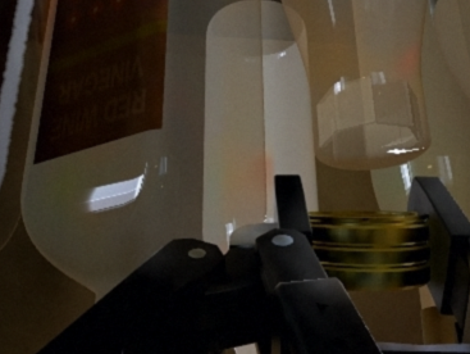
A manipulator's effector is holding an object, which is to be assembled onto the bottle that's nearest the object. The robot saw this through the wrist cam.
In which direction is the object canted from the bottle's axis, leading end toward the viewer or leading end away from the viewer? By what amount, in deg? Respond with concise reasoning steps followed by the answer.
If it were straight, the object would be seen about 72° from end-on
It's seen about 93° from end-on
Its tail end leans 93 - 72 = 21° away from the viewer, so its leading end points toward the viewer
So: 21° toward

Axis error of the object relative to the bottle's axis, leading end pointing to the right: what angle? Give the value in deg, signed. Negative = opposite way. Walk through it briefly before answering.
Leading end at (362, 213)
10 mm back along its center line: (363, 251)
If it were straight, that would be at (366, 249)
The difference has a component of 3.5 px to the left
At about 3.86 px/mm, that's 3.5 / 3.86 = 0.9 mm
Its tail end leans asin(0.9 / 10) = 5° that way, so its leading end points to the right
So: 5
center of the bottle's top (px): (371, 148)
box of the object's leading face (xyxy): [298, 210, 429, 217]
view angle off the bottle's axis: 66°
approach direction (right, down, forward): [-0.02, -0.91, 0.42]
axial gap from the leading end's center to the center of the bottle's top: 18.9 mm
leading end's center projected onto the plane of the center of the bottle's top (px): (356, 148)
